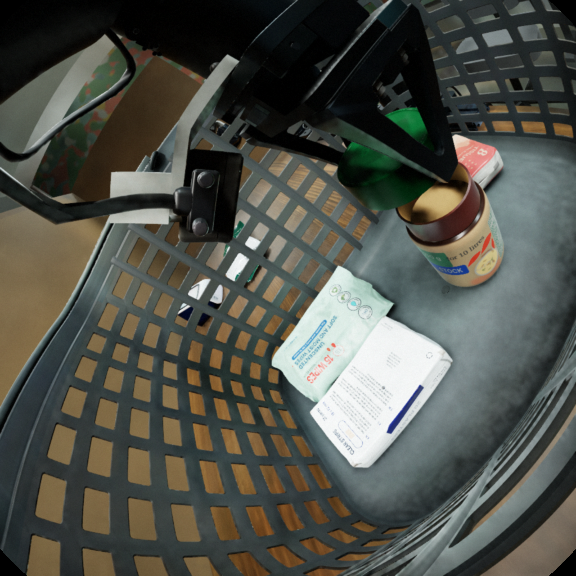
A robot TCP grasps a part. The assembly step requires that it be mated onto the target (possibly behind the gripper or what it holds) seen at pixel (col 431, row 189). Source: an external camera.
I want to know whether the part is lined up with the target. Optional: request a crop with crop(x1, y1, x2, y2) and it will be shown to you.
crop(340, 90, 530, 280)
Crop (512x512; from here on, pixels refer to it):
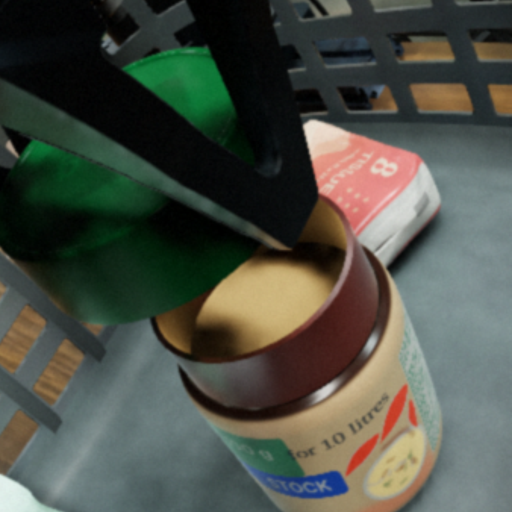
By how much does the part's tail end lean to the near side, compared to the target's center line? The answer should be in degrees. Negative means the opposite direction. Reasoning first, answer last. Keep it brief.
If it were straight, the part would be seen about 60° from end-on
It's seen about 59° from end-on
Its tail end leans 60 - 59 = 1° to the near side, so its leading end points to the far side
=> 1
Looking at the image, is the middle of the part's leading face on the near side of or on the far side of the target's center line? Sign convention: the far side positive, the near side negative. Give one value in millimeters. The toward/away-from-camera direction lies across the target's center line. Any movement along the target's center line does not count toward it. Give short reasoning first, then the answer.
Leading end at [162, 208], target at [245, 268]
Gap along the axis ≈ 29.7 mm
Pushed straight on, it lands at [225, 292]
Its miss has a component of 8.6 px to the near side
Scale that way ≈ 2.53 px/mm
Offset = 8.6 / 2.53 = 3.4 mm
=> -3.4
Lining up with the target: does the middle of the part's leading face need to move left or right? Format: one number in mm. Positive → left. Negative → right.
-7.9
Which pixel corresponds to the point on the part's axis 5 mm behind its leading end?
[149, 193]
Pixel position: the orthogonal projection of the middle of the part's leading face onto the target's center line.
[183, 182]
